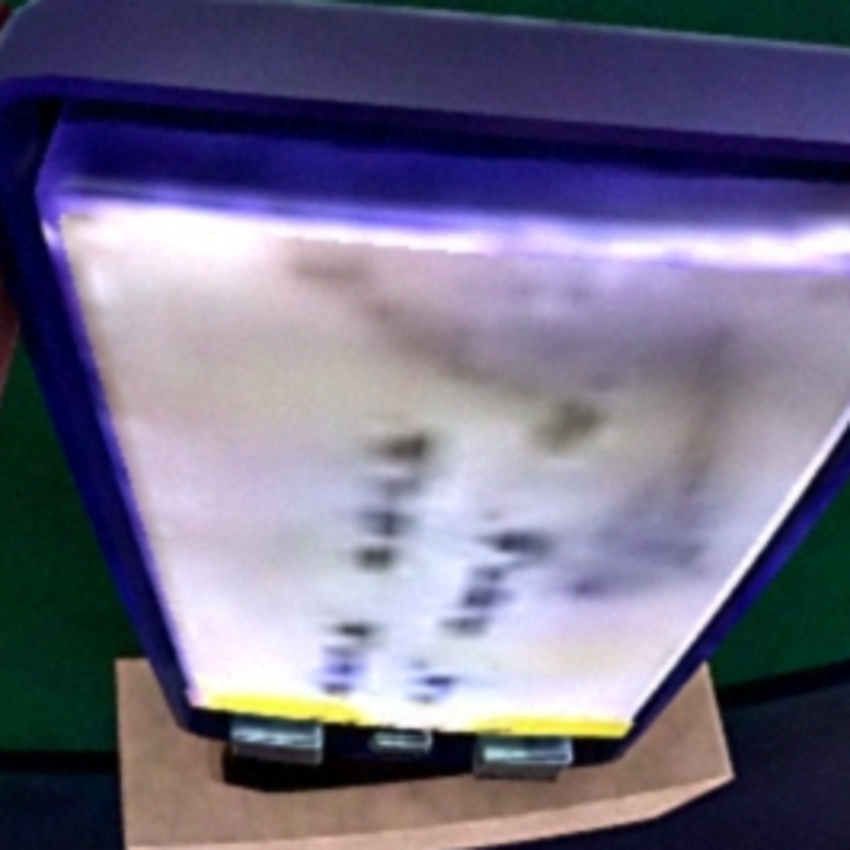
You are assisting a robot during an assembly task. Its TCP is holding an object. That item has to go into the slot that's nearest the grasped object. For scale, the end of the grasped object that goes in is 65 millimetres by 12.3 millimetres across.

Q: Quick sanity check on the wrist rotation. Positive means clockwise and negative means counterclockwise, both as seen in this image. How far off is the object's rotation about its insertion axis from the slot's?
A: 11.1°
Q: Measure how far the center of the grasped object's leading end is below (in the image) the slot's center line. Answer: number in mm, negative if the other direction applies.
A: 1
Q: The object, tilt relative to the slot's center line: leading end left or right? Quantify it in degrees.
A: right, 0.4°
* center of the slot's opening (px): (429, 733)
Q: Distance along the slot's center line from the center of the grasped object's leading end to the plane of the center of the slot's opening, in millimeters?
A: Hard to tell when looking along the axis: probably 0 to 12 mm. A look from the side would help.
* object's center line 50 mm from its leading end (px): (419, 633)
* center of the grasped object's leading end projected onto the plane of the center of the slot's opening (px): (398, 739)
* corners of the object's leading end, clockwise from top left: (211, 684), (590, 712), (590, 782), (201, 753)
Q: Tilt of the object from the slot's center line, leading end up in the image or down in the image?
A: down
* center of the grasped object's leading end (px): (398, 738)
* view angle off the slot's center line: 11.4°
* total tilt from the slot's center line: 4.3°
